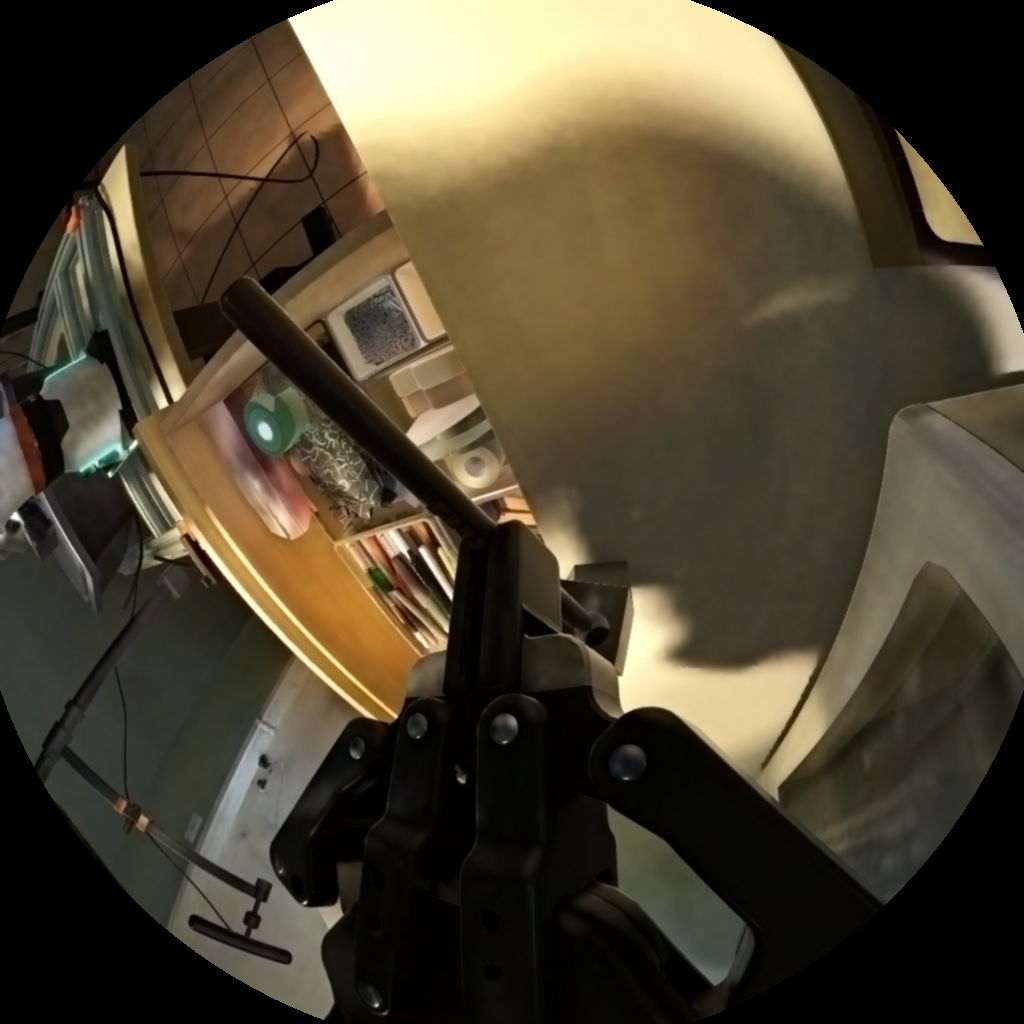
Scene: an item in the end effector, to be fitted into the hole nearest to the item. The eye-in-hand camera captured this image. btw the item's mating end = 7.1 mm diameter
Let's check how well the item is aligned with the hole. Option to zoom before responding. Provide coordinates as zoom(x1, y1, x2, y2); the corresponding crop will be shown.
zoom(540, 570, 640, 670)
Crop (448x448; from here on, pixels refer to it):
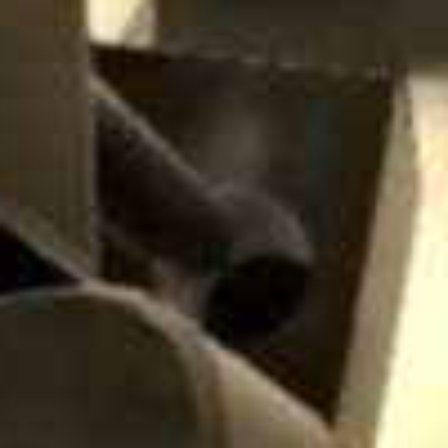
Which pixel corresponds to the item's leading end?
[227, 267]
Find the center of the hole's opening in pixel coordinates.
[231, 268]
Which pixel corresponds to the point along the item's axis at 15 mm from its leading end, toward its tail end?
[146, 195]
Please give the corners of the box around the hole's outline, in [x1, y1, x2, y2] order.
[155, 192, 309, 344]
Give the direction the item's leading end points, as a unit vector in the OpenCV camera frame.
[0.53, 0.57, 0.63]
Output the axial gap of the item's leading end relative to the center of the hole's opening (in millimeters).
2.8
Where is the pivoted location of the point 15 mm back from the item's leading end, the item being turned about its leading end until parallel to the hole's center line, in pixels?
[192, 217]
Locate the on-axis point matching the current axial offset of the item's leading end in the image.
[226, 259]
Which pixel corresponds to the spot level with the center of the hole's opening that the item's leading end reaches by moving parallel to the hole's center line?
[233, 275]
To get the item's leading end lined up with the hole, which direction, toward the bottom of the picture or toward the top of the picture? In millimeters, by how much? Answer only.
0.6 mm up
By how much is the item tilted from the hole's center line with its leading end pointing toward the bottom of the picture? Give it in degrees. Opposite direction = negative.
8
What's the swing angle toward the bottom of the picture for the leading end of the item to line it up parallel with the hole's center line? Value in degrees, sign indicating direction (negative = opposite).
-8
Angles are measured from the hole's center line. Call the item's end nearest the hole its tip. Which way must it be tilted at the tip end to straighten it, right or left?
left
